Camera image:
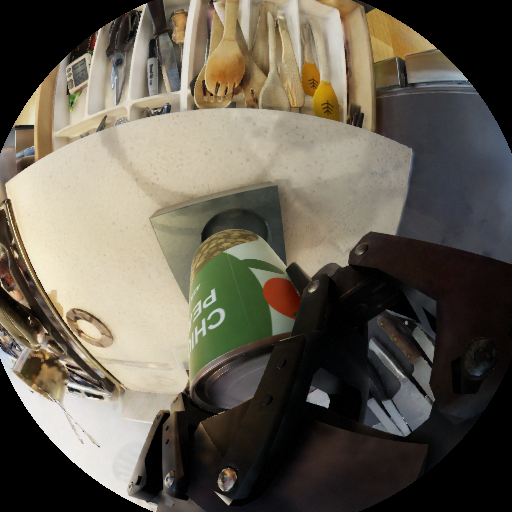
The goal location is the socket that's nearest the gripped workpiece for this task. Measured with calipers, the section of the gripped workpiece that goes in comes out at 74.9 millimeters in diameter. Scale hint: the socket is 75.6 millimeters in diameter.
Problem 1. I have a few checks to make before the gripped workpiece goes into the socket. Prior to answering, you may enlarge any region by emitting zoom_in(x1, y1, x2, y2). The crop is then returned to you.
zoom_in(70, 190, 330, 450)
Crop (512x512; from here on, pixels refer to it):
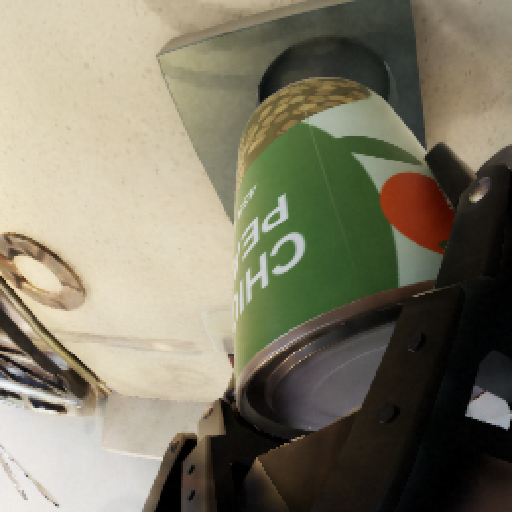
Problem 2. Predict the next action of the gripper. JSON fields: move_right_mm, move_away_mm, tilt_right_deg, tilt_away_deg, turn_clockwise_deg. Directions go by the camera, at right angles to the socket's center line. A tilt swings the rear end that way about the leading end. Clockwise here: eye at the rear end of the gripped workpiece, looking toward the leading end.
{"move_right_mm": 7.2, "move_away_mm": -5.9, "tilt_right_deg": -4, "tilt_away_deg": 3, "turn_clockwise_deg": 0}
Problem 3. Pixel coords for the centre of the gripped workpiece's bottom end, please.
(322, 155)
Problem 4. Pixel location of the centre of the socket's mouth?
(327, 105)
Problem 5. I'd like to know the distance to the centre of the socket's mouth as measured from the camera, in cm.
19.8 cm
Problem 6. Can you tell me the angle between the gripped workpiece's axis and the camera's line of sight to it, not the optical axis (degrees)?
31 degrees
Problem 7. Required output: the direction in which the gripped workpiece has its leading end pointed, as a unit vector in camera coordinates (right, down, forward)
[-0.26, -0.43, 0.86]
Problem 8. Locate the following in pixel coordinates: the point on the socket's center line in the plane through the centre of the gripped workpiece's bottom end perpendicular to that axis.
(335, 141)
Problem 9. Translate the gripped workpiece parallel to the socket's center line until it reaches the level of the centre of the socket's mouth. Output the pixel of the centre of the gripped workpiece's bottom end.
(316, 117)
